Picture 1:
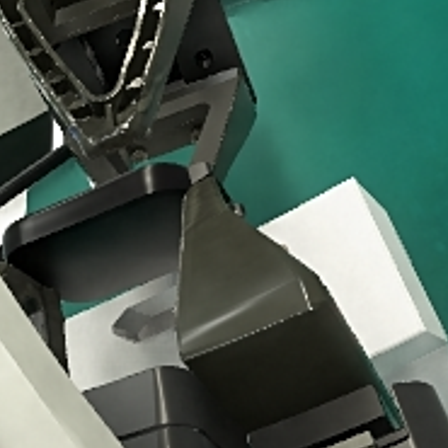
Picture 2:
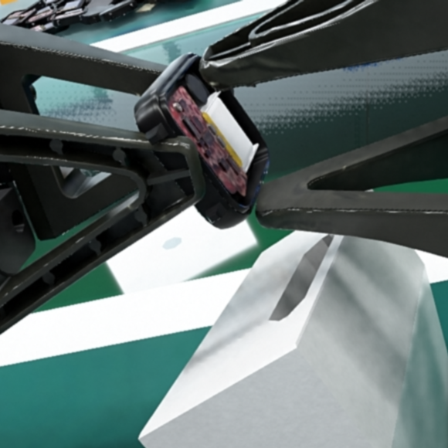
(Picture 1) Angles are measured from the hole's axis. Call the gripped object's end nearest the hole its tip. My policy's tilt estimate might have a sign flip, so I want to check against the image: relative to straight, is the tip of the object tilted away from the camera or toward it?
The tip is tilted away from the camera.
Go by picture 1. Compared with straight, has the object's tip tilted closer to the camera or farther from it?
Farther from the camera.
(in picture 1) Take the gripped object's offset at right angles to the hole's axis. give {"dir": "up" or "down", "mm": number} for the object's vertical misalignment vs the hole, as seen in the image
{"dir": "up", "mm": 3}
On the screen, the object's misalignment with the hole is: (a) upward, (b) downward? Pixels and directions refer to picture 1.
(a) upward
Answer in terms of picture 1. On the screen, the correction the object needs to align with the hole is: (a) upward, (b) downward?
(b) downward
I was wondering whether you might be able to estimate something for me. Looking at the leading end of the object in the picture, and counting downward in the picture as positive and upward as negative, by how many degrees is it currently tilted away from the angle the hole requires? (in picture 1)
+8°
